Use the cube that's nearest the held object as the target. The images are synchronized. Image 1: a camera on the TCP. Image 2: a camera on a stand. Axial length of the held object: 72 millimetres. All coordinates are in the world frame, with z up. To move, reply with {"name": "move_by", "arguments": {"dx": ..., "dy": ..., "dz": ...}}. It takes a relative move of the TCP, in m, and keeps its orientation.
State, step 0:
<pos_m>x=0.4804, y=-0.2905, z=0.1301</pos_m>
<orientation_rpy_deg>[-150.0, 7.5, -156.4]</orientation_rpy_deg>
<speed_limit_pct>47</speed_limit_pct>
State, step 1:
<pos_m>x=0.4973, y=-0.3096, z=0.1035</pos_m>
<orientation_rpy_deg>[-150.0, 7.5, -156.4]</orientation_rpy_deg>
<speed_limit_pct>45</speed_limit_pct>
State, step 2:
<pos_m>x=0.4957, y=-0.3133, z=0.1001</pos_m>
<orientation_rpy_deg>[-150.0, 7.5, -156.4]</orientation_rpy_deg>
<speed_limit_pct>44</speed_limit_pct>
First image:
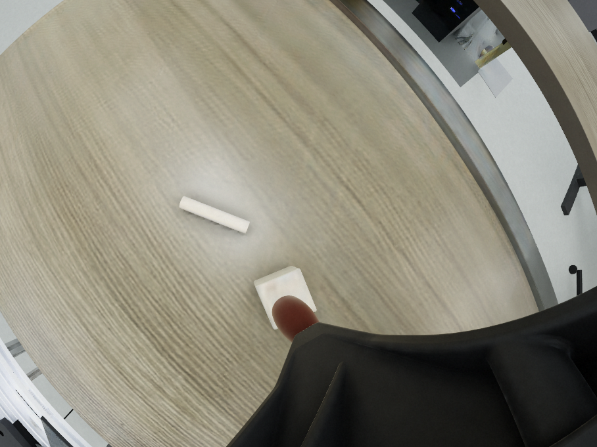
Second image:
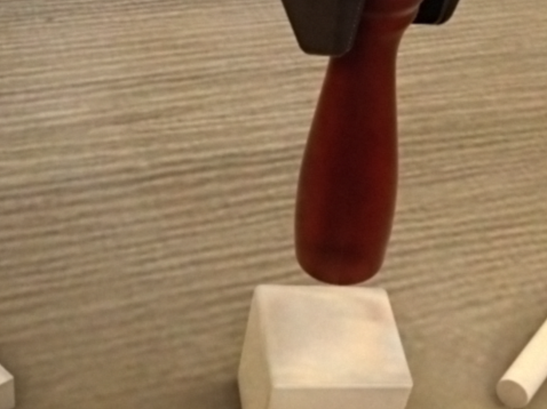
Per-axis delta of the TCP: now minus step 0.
x=0.0153, y=-0.0228, z=-0.0300
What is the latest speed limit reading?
44%
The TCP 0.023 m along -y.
{"name": "move_by", "arguments": {"dx": 0.0000, "dy": -0.0230, "dz": 0.0000}}
